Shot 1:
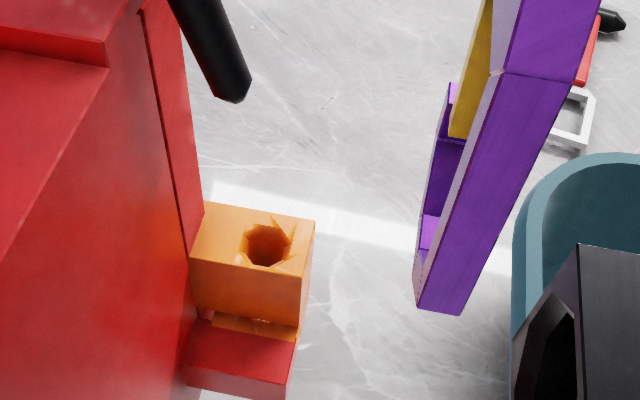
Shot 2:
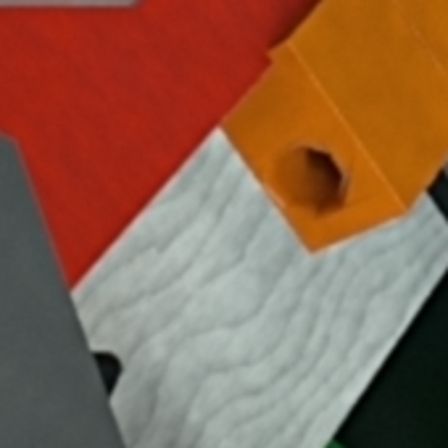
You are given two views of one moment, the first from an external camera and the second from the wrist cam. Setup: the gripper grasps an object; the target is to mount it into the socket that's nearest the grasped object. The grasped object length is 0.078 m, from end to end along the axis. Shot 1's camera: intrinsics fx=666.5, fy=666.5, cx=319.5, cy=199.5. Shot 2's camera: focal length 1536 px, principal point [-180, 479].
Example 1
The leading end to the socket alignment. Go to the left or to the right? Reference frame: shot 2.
Right
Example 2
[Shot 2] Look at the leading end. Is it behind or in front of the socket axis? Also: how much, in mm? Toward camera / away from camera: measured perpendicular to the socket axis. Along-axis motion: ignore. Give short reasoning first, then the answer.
Shot 2: leading end at [113, 362], socket at [305, 181]
Shot 1: leading end at [237, 97], socket at [265, 246]
Let g be the gap along the axis, d the offset away from shot 2's camera, and s the offset to the right in shot 2
s ≈ -4.1 mm
In shot 2 it looks 29.0 mm out along the axis: 0.64 g + 0.77 d + 0.01 s = 29.0
In shot 1 it looks 25.9 mm out along the axis: 0.54 g - 0.84 d + 0.1 s = 25.9
Solving: g = 46.8 mm, d = -1.2 mm
So: In front, 1.2 mm
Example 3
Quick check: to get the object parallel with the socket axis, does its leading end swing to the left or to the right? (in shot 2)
Left
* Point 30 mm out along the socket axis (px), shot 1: [263, 163]
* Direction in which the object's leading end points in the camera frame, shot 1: [0.18, 0.50, 0.85]
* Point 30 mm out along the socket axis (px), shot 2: [202, 309]
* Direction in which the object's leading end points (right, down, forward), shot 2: [0.77, -0.48, 0.42]
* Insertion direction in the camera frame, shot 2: [0.59, -0.63, 0.51]
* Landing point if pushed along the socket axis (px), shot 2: [286, 155]
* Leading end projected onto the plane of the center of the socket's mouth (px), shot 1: [246, 244]
